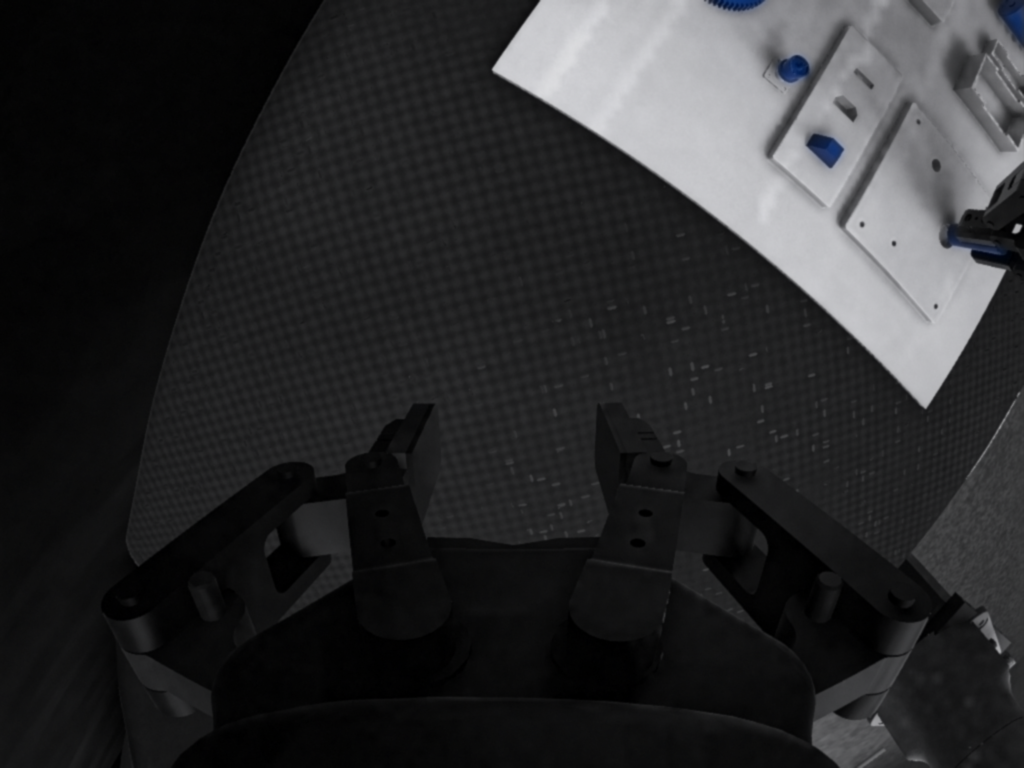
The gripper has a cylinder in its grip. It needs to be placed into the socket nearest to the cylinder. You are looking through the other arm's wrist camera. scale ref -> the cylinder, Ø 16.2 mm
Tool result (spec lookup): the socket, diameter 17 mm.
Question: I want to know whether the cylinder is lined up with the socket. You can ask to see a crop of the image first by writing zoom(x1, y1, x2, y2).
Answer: zoom(880, 160, 980, 260)
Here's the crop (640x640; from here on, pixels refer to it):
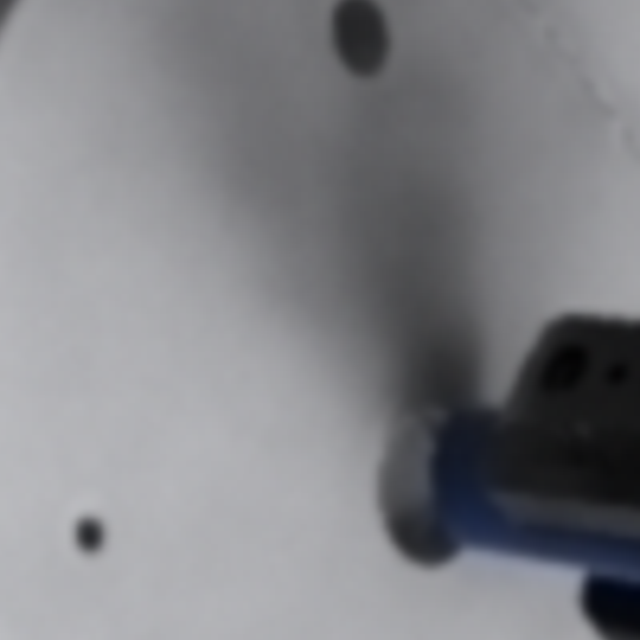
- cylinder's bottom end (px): [475, 476]
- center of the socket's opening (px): [430, 487]
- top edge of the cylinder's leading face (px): [478, 402]
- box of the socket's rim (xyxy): [379, 409, 480, 565]
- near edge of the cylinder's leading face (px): [427, 469]
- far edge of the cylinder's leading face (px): [521, 483]
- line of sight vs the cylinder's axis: 45 deg
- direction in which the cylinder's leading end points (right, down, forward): [0.03, -0.32, 0.95]
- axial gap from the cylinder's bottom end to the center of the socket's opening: 4.0 mm
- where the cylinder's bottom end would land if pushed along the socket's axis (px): [451, 473]
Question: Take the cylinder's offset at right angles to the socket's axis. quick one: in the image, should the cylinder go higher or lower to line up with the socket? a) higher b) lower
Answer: b
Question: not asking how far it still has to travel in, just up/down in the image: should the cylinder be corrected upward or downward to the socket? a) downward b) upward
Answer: a
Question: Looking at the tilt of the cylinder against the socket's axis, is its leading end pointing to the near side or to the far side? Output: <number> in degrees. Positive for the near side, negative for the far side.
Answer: 0
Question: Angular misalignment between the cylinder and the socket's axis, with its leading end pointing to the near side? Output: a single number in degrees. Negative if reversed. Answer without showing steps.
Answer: 0
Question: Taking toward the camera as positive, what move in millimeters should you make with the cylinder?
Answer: 3.5 mm
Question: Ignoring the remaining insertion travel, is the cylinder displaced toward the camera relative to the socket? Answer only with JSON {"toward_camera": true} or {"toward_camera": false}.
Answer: {"toward_camera": false}
